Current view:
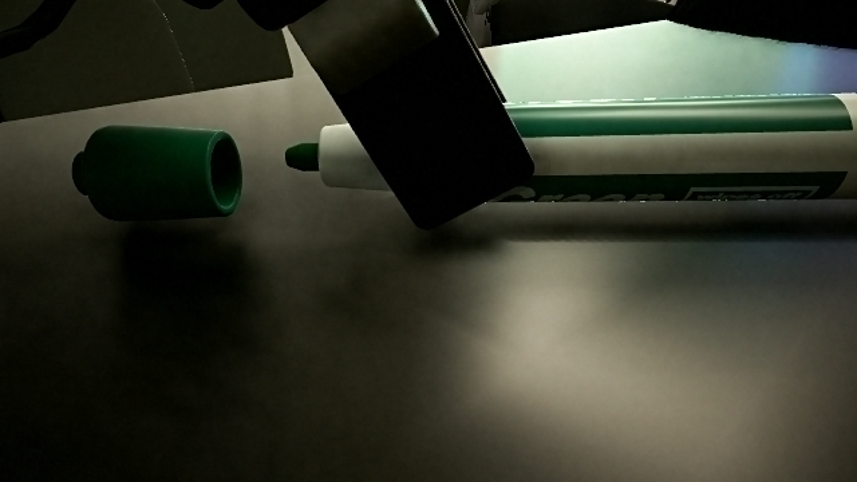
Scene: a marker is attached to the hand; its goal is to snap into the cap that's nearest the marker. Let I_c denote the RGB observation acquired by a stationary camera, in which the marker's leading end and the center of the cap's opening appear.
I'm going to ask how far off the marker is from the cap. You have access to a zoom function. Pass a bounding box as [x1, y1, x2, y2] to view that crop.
[160, 10, 380, 230]
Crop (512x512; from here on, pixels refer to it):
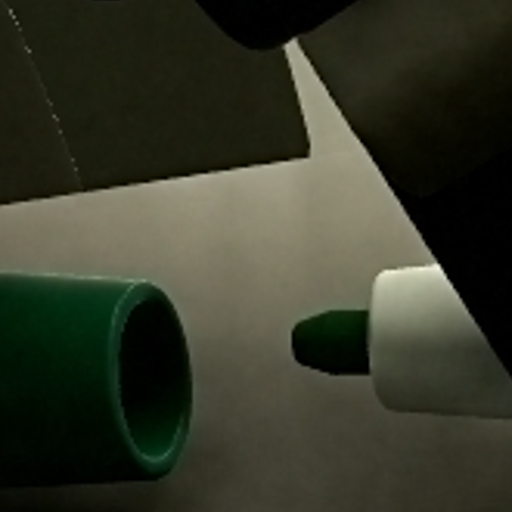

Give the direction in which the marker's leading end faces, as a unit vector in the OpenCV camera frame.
[-1.00, 0.01, 0.06]

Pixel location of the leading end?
[295, 343]

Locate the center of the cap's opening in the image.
[154, 379]

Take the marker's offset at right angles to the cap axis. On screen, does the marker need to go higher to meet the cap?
No

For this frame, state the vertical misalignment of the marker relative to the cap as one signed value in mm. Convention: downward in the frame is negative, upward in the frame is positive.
+3 mm

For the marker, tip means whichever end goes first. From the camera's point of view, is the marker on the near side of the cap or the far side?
The far side.

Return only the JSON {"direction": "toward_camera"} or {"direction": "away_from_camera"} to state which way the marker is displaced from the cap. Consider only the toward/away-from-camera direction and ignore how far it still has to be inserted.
{"direction": "away_from_camera"}

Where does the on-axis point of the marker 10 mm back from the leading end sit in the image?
[419, 340]

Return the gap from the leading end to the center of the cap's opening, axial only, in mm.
11

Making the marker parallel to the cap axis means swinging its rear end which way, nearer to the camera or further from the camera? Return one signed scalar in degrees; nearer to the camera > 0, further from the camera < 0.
1

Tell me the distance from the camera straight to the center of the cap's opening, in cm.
11.5 cm

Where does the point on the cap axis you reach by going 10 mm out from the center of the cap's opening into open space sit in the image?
[278, 378]

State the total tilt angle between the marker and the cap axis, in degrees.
1
